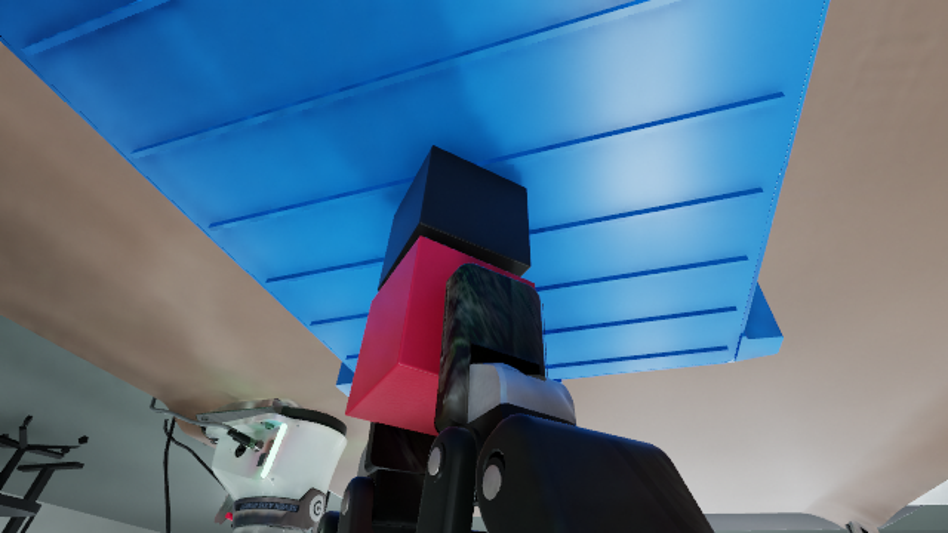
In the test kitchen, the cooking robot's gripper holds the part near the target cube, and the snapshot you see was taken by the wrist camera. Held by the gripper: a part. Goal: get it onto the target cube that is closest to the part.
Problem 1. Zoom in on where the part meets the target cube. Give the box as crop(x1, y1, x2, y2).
crop(290, 130, 550, 390)
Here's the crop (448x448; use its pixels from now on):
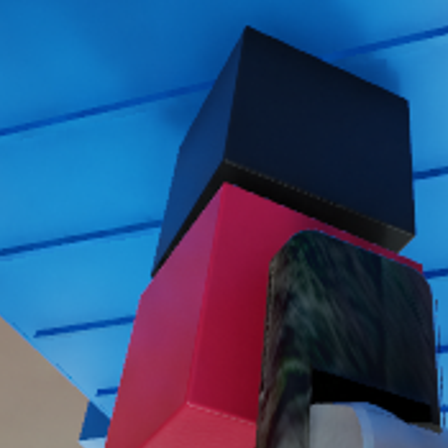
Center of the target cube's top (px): (277, 258)
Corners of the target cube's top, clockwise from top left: (222, 158), (419, 235), (318, 335), (147, 279)
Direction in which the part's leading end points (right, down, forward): [0.05, -0.78, 0.63]
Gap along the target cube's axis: 7 mm
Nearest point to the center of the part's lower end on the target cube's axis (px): (274, 288)
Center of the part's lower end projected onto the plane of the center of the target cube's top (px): (278, 249)
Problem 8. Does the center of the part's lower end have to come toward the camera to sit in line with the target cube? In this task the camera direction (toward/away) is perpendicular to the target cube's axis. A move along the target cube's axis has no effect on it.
No
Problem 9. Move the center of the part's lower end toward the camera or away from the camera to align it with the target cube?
Away
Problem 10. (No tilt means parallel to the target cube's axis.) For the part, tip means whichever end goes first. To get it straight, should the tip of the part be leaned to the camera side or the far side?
Lean it 2° to the far side.
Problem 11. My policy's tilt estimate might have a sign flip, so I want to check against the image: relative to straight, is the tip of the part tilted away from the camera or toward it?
The tip is tilted toward the camera.
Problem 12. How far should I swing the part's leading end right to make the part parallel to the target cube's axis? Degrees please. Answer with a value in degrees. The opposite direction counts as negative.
-1
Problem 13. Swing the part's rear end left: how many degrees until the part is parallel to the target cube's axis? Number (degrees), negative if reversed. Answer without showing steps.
-1
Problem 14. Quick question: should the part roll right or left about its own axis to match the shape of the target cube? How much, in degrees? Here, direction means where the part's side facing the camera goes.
Left, 2 deg
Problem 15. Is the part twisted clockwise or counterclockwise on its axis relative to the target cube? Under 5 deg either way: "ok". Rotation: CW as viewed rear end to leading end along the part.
ok
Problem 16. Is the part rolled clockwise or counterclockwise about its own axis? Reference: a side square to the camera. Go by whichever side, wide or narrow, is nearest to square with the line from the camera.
Clockwise
